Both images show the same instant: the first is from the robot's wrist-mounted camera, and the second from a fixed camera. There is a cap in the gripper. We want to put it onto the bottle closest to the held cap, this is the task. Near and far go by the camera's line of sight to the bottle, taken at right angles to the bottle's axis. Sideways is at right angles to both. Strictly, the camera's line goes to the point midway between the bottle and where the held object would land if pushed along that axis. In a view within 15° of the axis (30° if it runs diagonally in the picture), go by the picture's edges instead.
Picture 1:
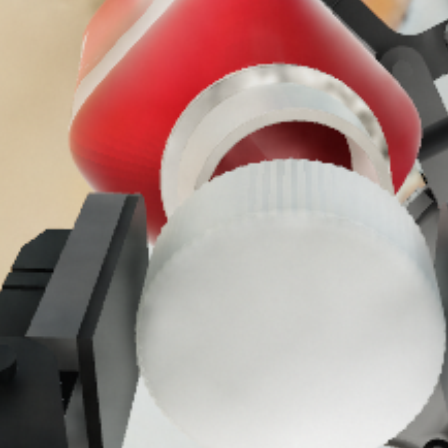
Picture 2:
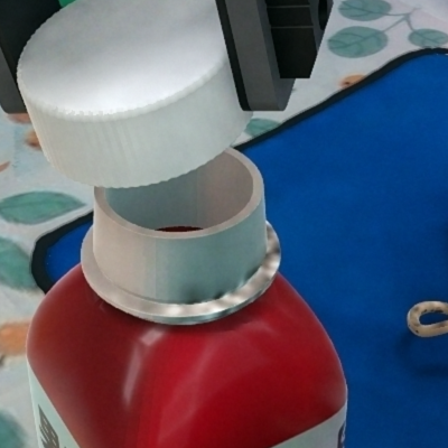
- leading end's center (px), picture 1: [292, 290]
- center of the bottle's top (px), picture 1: [295, 211]
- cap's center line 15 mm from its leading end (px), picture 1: [291, 348]
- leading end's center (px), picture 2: [147, 112]
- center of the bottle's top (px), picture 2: [178, 184]
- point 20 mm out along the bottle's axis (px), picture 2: [176, 98]
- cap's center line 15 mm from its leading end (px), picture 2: [126, 47]
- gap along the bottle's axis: 19.5 mm
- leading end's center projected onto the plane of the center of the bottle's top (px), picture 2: [150, 197]
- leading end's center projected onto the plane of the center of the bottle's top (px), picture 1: [270, 243]

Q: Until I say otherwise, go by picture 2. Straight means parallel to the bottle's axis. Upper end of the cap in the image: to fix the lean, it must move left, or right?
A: right

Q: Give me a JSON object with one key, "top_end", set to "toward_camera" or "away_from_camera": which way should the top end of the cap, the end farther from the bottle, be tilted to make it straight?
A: {"top_end": "away_from_camera"}

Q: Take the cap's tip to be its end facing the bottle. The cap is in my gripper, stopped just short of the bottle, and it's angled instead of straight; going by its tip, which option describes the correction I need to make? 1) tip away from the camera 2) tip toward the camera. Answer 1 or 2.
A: 2

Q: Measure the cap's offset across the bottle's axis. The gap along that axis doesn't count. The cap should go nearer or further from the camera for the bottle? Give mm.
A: Further, 3.8 mm.

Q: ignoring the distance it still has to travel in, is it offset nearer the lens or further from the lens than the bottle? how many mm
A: nearer the lens, 3.8 mm

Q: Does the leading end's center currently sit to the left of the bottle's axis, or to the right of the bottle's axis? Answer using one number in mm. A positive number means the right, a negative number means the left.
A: -5.4

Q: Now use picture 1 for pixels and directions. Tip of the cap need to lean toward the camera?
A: No

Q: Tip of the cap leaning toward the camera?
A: Yes
